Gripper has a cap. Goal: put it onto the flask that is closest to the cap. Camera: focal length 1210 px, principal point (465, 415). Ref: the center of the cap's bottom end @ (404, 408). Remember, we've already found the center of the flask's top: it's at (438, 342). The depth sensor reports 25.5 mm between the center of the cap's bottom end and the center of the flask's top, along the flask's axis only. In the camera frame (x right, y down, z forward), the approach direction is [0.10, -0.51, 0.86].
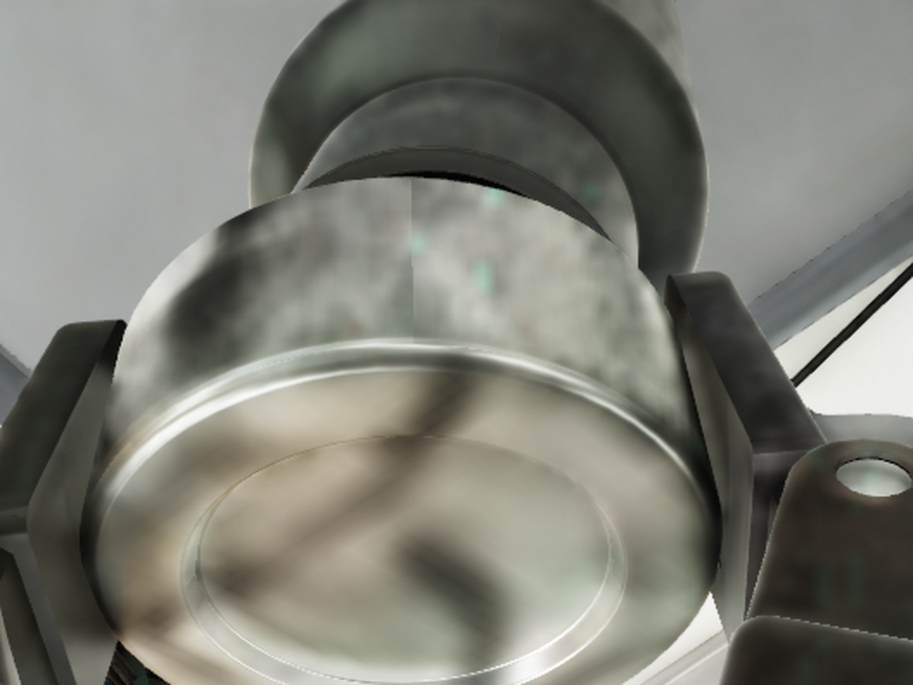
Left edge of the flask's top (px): (242, 287)
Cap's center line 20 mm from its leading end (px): (406, 564)
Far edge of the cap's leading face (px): (348, 574)
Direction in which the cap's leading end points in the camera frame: [-0.05, -0.71, 0.70]
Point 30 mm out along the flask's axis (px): (403, 476)
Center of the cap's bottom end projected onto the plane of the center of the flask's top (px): (435, 302)
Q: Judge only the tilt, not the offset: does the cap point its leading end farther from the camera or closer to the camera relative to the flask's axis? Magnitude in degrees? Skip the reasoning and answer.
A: Closer, 13 deg
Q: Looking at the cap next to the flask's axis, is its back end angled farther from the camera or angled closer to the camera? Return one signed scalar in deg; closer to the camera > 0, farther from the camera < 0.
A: -13
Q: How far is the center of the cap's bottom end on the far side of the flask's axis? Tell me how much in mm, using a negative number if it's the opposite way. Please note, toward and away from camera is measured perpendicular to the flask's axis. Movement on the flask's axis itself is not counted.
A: -5.1
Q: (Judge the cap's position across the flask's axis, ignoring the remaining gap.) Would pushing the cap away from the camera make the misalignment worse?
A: No
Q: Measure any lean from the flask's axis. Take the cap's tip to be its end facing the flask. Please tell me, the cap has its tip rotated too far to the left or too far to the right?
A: Too far to the left.
